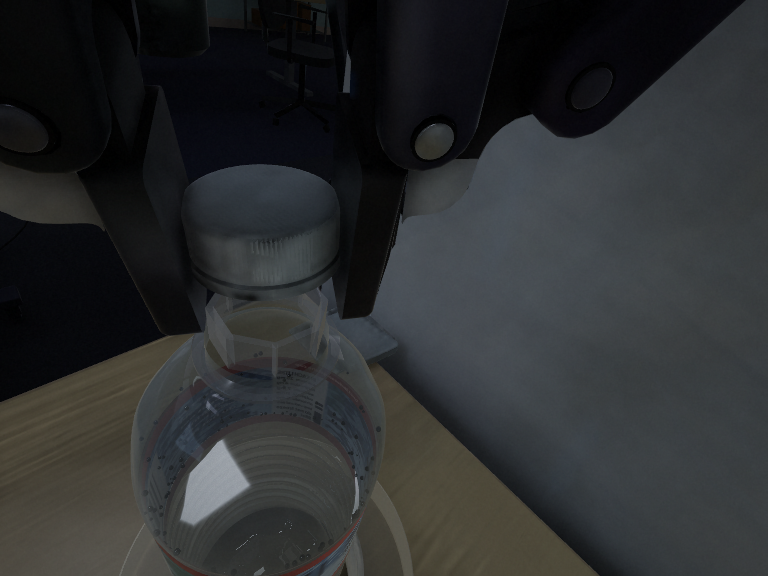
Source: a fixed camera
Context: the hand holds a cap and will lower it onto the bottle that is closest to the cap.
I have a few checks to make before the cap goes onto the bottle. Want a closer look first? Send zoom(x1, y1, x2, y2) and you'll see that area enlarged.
zoom(130, 150, 400, 420)
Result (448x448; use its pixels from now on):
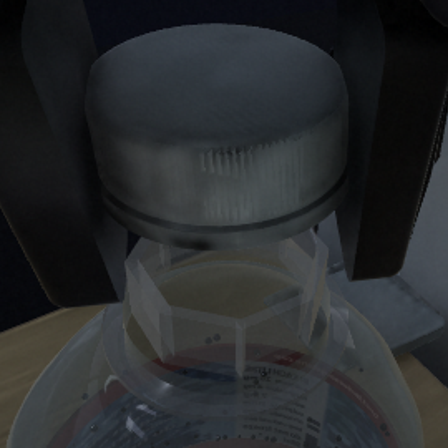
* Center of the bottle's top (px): [232, 254]
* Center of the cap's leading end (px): [229, 169]
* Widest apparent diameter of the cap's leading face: 256 px
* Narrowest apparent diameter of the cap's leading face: 146 px
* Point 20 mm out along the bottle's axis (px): [233, 109]
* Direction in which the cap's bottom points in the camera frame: [-0.11, 0.76, 0.64]
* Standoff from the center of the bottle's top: 8.6 mm
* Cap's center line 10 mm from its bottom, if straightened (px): [229, 94]
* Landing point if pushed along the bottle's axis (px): [228, 225]
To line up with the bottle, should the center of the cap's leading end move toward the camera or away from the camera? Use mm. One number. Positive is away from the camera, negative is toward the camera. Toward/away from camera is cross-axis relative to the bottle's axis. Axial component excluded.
-5.4
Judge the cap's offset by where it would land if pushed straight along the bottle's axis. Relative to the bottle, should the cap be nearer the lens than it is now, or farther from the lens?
Nearer
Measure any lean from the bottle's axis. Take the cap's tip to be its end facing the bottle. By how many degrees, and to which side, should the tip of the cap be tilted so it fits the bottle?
4° to the left
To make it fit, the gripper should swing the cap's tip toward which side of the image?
Left
